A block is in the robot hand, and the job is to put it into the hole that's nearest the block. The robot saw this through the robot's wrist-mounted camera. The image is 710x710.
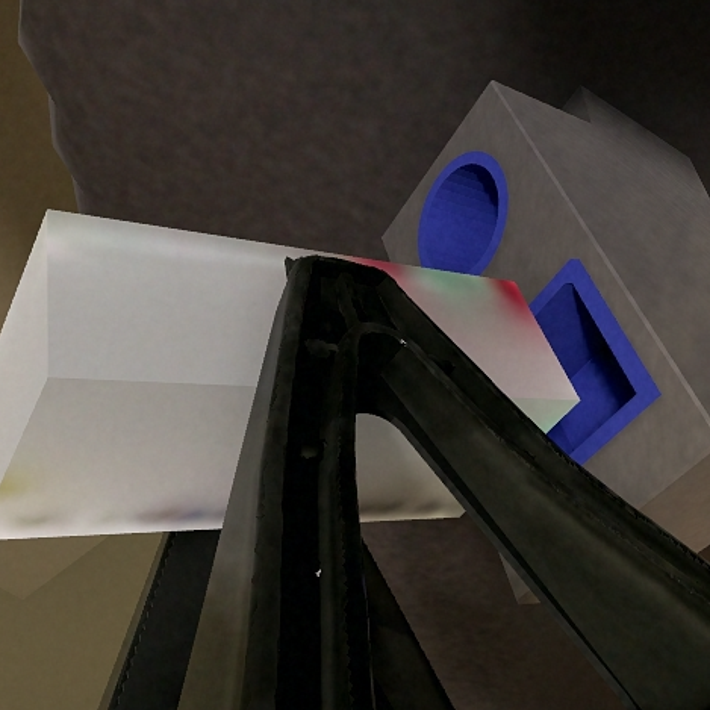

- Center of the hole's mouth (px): (542, 391)
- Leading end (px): (485, 396)
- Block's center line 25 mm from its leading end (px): (350, 383)
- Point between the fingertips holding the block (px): (291, 355)
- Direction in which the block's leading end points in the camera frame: [0.79, 0.18, 0.59]
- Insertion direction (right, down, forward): [0.80, 0.19, 0.56]
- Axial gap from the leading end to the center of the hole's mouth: 1.6 cm
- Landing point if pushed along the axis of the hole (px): (555, 405)
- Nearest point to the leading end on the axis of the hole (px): (473, 381)

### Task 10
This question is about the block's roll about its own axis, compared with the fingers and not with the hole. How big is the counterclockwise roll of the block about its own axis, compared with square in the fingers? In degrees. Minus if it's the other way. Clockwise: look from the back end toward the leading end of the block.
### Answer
0

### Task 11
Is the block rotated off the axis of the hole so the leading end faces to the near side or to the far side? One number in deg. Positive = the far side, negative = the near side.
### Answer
2

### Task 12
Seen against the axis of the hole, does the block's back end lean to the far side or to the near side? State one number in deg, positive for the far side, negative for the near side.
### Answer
-2

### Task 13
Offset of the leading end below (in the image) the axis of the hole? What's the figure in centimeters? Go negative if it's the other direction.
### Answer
0.2

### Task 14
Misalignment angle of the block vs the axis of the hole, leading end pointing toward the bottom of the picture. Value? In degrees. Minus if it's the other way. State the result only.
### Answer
-1

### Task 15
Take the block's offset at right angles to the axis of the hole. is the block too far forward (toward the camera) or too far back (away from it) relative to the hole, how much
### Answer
too far forward, 3 mm
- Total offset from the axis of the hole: 0.4 cm
